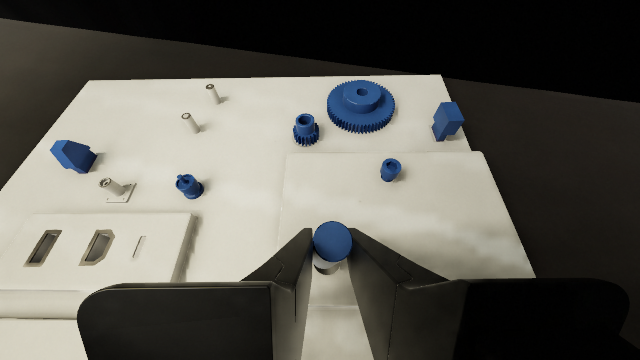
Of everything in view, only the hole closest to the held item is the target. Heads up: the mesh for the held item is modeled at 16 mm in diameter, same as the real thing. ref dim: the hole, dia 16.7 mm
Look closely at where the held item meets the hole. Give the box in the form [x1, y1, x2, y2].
[280, 190, 380, 290]
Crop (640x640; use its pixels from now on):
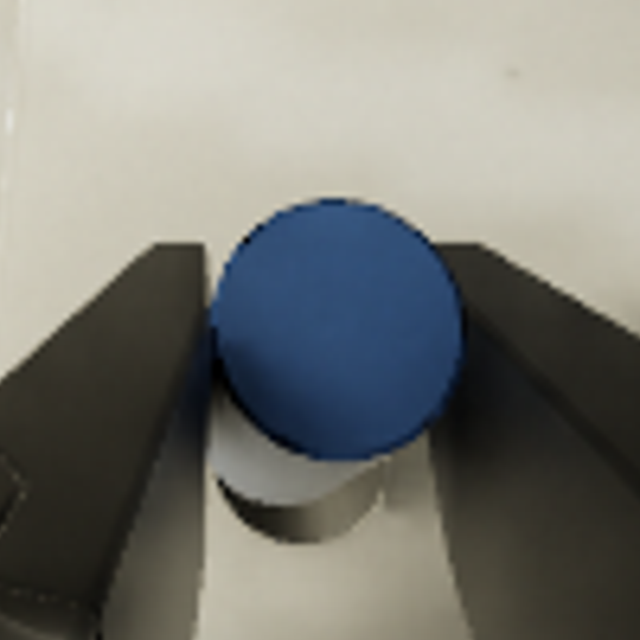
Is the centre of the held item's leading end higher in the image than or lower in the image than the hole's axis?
Higher
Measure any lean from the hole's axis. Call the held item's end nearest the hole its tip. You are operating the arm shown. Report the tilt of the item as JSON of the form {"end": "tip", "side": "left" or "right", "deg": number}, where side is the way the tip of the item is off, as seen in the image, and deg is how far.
{"end": "tip", "side": "left", "deg": 5}
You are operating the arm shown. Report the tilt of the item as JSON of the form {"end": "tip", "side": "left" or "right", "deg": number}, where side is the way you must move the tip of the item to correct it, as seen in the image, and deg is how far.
{"end": "tip", "side": "right", "deg": 5}
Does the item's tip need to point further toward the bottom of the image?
Yes
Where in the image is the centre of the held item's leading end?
[282, 412]
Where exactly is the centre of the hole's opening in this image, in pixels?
[301, 447]
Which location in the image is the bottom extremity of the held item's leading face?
[282, 506]
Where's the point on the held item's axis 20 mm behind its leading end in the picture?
[300, 384]
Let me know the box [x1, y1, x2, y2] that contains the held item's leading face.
[194, 323, 369, 505]
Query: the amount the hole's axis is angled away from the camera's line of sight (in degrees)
12
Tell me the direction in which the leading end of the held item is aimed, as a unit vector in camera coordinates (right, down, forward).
[-0.06, 0.40, 0.91]
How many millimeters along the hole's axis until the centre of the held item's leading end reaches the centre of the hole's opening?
Unclear from nearly end-on: roughly 0 to 12 mm. A side view would settle it.
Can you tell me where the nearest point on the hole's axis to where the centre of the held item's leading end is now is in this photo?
[301, 435]
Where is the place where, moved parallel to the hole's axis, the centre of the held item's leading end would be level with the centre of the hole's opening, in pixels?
[282, 424]
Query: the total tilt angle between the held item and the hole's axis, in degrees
8
